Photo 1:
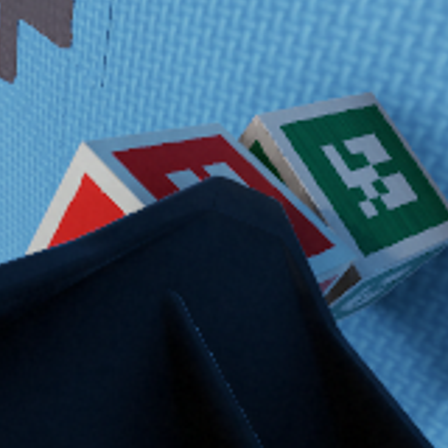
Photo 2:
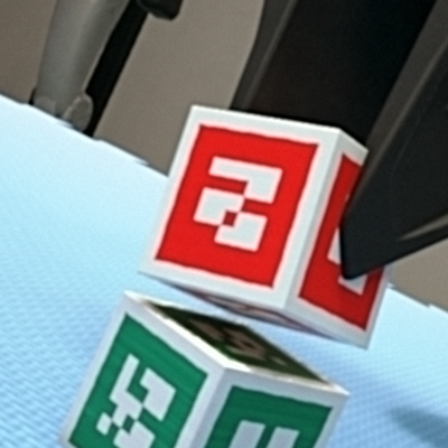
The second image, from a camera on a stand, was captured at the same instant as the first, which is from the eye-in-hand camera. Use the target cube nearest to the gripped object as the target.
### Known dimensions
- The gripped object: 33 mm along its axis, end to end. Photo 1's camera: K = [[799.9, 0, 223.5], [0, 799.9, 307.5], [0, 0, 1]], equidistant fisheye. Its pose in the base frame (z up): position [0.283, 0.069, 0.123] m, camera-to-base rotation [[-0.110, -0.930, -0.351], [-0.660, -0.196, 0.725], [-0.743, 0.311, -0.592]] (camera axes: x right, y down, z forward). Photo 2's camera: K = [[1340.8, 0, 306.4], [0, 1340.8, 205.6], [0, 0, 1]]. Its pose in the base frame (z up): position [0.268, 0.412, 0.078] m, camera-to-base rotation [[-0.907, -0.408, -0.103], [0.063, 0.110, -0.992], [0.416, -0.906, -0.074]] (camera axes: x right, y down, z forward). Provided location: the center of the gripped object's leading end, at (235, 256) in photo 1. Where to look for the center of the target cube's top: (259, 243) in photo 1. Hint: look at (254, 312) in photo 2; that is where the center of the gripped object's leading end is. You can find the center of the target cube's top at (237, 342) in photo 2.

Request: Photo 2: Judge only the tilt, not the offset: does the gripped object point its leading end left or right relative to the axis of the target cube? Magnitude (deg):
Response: Right, 7°

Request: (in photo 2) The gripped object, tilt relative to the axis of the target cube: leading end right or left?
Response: Right

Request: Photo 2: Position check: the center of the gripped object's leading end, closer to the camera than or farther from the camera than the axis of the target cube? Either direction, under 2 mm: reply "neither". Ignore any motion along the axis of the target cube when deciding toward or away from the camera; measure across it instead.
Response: neither

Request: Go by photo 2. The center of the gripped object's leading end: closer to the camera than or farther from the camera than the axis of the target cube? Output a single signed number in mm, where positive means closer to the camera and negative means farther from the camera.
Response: -0.5

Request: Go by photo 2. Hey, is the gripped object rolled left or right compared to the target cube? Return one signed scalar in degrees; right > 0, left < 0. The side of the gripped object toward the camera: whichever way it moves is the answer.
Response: +11

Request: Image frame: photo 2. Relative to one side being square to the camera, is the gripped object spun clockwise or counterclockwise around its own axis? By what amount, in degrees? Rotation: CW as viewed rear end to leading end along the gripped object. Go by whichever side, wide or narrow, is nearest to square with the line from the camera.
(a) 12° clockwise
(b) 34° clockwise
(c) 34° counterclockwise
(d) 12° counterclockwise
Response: b

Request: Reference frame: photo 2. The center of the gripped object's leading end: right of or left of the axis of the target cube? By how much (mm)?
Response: Right, 0.5 mm

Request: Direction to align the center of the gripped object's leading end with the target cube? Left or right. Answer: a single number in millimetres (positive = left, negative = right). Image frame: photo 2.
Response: +0.5

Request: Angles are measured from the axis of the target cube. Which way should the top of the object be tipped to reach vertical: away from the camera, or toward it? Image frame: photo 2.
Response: toward

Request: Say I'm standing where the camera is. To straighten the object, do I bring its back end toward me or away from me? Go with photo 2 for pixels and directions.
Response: Toward
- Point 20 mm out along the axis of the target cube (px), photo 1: (170, 276)
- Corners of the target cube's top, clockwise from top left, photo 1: (255, 113), (363, 278), (263, 360), (176, 216)
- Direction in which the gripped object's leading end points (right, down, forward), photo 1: [0.56, -0.26, 0.78]
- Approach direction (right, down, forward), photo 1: [0.74, -0.31, 0.59]
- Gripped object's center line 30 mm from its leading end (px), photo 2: (302, 161)
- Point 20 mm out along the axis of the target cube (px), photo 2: (282, 244)
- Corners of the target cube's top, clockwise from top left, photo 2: (122, 289), (246, 322), (352, 394), (226, 365)
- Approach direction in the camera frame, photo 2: [-0.42, 0.91, 0.07]
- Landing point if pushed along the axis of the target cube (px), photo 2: (240, 342)
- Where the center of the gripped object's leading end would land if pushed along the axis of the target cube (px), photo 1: (261, 247)

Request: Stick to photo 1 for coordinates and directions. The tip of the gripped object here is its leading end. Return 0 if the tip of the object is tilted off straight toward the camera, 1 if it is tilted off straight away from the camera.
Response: 1

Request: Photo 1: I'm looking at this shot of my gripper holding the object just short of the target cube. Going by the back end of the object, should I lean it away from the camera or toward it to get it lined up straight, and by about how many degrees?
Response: Away from the camera, 15°
